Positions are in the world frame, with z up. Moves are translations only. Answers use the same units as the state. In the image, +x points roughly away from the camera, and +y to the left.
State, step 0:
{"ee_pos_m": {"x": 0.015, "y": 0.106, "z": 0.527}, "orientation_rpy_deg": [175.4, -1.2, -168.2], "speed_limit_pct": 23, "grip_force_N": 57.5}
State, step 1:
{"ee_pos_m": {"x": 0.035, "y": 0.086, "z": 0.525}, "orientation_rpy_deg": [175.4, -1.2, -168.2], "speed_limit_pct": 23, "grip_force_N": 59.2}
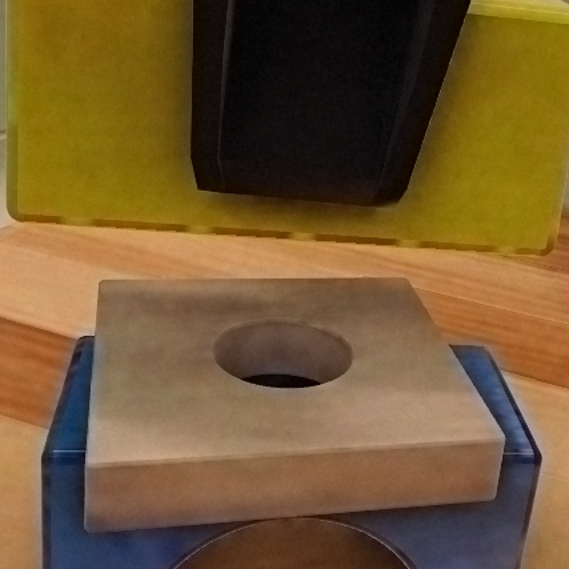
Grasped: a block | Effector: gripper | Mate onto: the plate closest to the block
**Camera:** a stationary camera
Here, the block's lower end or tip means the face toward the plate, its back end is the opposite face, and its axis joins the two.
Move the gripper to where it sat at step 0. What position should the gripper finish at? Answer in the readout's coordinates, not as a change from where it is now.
{"x": 0.015, "y": 0.106, "z": 0.527}
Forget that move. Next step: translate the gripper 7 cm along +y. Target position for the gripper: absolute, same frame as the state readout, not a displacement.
{"x": 0.035, "y": 0.156, "z": 0.525}
